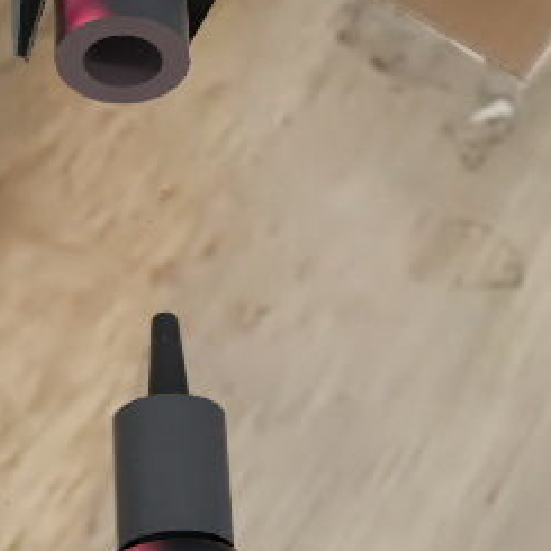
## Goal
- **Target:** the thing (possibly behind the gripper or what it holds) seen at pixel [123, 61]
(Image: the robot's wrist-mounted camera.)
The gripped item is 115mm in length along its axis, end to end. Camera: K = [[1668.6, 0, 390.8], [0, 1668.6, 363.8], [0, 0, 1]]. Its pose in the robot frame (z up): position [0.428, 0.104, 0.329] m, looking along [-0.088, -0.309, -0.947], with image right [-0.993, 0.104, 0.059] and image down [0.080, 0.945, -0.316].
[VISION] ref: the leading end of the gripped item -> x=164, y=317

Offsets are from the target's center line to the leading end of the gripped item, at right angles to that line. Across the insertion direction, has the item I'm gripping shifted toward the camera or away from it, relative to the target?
It has shifted away from the camera.
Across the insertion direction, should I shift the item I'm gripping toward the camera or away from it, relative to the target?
I should shift it toward the camera.
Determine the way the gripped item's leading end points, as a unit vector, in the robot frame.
[-0.01, -0.98, -0.19]
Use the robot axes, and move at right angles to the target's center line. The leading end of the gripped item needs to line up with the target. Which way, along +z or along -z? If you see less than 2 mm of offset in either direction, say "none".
+z
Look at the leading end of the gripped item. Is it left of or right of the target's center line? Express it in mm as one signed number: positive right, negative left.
3.1
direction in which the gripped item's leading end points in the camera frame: [-0.11, -0.87, 0.48]
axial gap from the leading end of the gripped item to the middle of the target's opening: 32.6 mm
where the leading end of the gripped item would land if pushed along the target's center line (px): x=151, y=79
